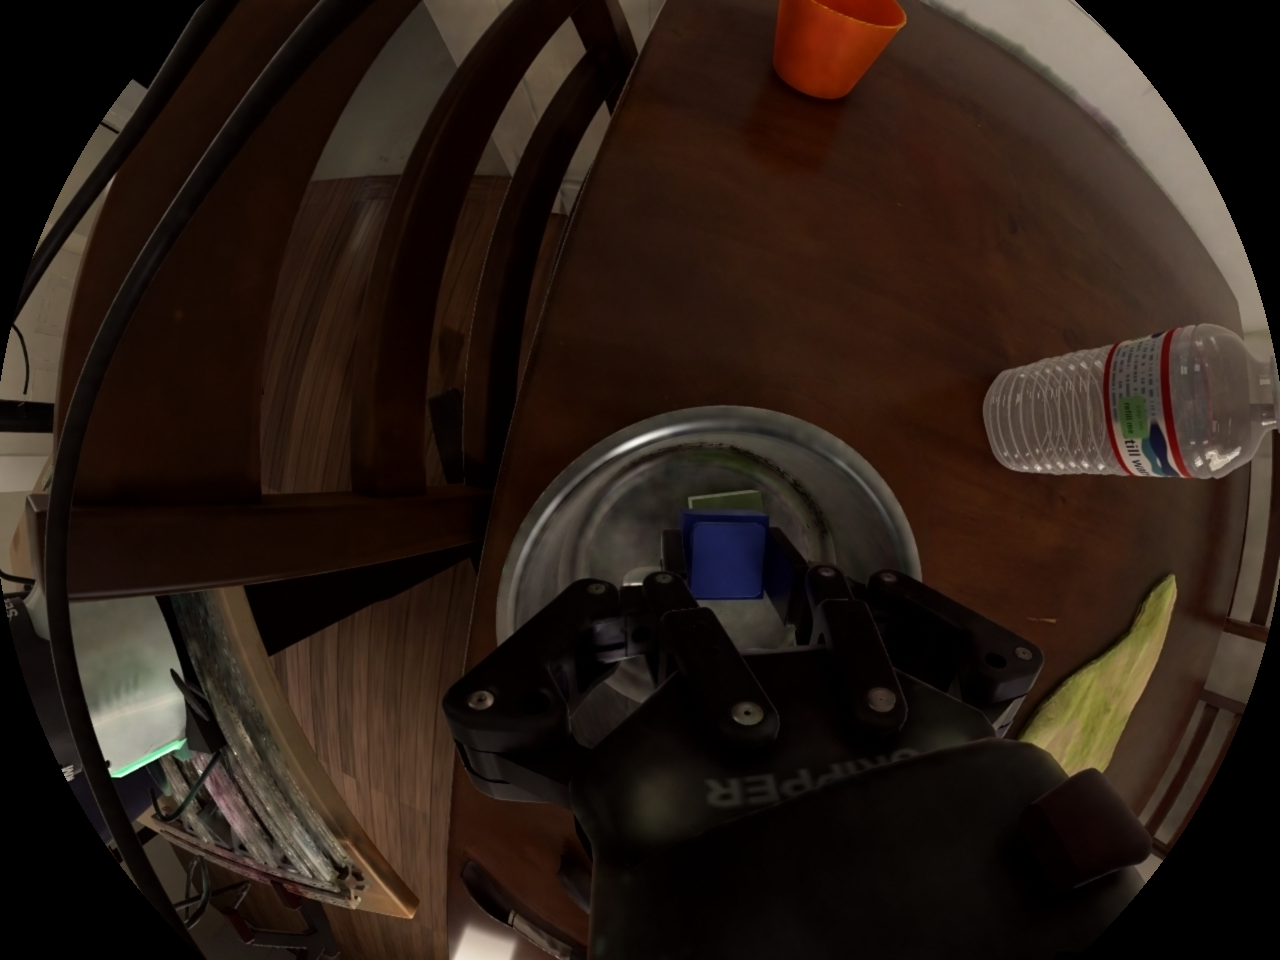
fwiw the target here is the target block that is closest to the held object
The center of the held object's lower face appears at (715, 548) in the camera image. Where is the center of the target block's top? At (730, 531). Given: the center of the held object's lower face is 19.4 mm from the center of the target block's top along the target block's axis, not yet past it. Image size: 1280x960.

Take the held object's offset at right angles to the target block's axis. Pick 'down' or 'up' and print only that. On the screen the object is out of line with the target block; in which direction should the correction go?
up

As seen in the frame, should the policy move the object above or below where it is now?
Above

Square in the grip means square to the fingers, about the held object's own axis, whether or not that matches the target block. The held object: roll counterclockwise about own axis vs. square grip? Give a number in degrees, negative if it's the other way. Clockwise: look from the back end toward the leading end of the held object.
-1

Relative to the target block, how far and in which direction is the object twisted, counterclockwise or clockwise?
It's twisted 8° clockwise.

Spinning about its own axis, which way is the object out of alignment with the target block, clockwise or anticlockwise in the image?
It's out clockwise.

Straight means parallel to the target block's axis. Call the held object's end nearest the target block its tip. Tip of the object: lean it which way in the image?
Right
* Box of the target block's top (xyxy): [691, 491, 766, 570]
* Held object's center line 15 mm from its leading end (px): (723, 556)
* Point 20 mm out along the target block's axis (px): (738, 538)
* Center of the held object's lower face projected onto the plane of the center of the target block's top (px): (709, 540)
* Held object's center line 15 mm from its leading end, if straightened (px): (721, 555)
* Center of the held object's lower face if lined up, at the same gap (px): (738, 538)
